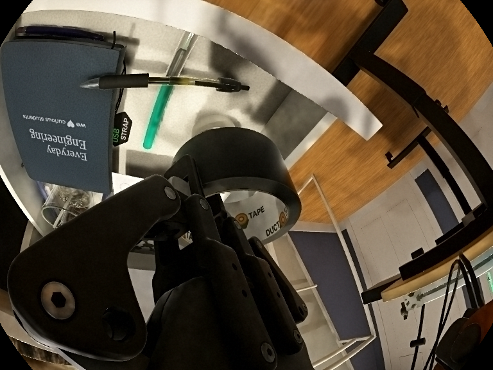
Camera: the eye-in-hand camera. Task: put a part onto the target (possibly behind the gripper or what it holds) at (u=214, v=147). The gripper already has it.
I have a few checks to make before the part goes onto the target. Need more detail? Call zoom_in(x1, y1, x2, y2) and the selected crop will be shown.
zoom_in(160, 90, 320, 250)
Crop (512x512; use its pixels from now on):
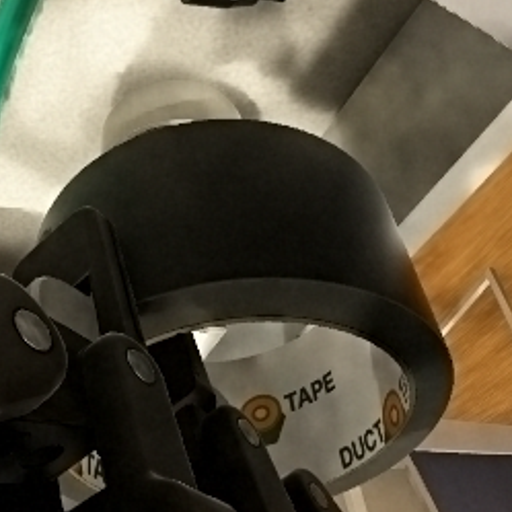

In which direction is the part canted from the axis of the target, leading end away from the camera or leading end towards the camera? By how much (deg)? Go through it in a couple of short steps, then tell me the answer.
If it were straight, the part would be seen about 51° from end-on
It's seen about 46° from end-on
Its rear end leans 51 - 46 = 5° towards the camera, so its leading end points away from the camera
Answer: away, 5 degrees

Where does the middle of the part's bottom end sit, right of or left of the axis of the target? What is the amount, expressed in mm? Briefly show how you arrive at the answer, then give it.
Leading end at (216, 274), target at (176, 182)
Gap along the axis ≈ 40.7 mm
Pushed straight on, it lands at (203, 173)
Its miss has a component of 28.3 px right
Scale that way ≈ 3.23 px/mm
Offset = 28.3 / 3.23 = 8.8 mm
Answer: right, 8.8 mm

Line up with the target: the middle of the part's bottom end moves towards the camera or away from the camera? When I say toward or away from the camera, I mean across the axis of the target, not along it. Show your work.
Leading end at (216, 274), target at (176, 182)
Gap along the axis ≈ 40.7 mm
Pushed straight on, it lands at (203, 173)
Its miss has a component of 6.5 px towards the camera
Scale that way ≈ 2.4 px/mm
Offset = 6.5 / 2.4 = 2.7 mm
Answer: away

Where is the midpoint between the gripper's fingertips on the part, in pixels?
(92, 267)

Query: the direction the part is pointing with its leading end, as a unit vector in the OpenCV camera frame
[-0.15, -0.75, 0.64]

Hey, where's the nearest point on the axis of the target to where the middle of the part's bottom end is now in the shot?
(185, 284)
